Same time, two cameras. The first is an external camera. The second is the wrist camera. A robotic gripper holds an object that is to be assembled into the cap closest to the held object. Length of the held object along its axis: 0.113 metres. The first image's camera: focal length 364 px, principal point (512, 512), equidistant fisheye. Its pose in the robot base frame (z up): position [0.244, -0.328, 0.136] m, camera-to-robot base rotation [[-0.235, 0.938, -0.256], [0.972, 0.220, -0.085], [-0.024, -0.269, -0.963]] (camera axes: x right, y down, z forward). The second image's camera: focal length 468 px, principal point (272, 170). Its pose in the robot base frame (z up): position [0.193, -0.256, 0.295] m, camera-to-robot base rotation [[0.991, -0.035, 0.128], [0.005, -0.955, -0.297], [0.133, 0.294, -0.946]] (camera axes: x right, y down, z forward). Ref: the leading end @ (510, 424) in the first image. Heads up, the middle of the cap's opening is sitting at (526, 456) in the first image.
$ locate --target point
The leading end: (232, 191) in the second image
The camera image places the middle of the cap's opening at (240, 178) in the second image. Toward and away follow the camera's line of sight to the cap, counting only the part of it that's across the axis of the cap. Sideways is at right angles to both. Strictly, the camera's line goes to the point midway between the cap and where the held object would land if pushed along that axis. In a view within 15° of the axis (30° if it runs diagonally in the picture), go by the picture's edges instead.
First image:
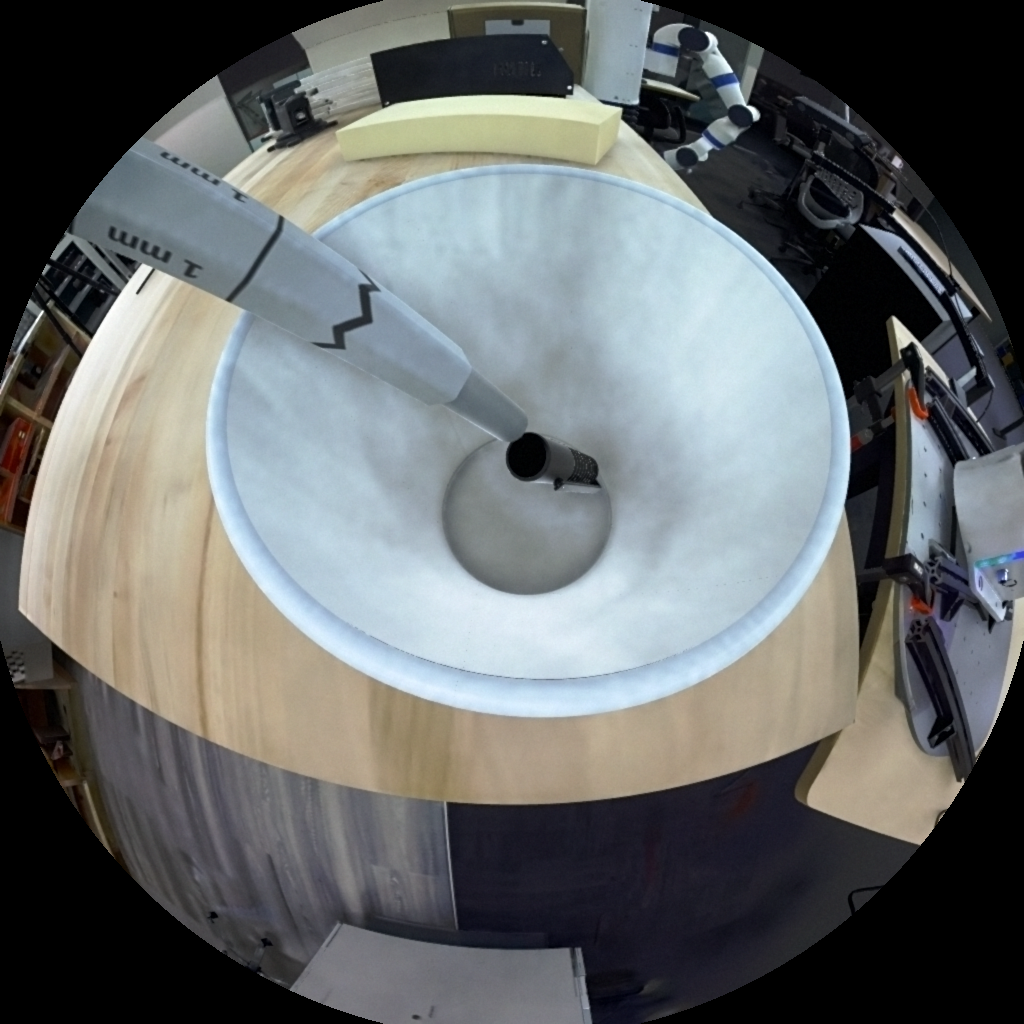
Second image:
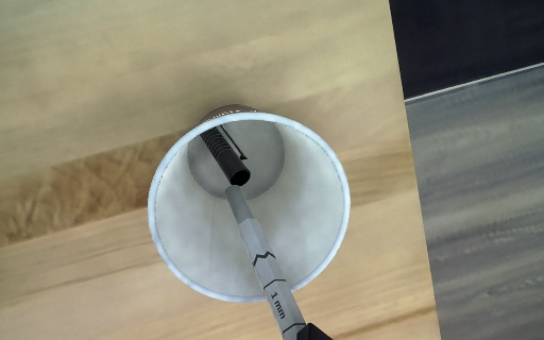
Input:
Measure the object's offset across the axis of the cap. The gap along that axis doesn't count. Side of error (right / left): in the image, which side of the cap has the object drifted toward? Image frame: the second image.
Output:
Left
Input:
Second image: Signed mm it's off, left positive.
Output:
7.3 mm
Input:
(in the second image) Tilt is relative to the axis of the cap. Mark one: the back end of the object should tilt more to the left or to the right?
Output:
right
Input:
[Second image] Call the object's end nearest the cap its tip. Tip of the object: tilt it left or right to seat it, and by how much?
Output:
Left by 7°
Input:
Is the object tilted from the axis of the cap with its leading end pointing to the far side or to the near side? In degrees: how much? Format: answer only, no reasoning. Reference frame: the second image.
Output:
far side, 6°
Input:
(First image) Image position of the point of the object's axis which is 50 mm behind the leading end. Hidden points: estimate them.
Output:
(343, 311)
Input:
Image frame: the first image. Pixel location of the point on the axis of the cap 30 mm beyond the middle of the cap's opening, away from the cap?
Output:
(449, 439)
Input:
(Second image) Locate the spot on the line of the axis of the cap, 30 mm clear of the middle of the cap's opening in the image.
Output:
(266, 215)
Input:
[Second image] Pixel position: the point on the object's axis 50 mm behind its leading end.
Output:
(264, 262)
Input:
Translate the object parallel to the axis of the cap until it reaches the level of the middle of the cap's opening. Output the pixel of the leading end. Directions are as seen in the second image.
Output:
(228, 184)
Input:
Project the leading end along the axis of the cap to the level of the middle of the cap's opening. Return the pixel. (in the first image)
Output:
(521, 428)
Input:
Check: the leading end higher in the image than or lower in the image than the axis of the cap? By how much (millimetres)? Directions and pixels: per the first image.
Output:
higher, 6.3 mm
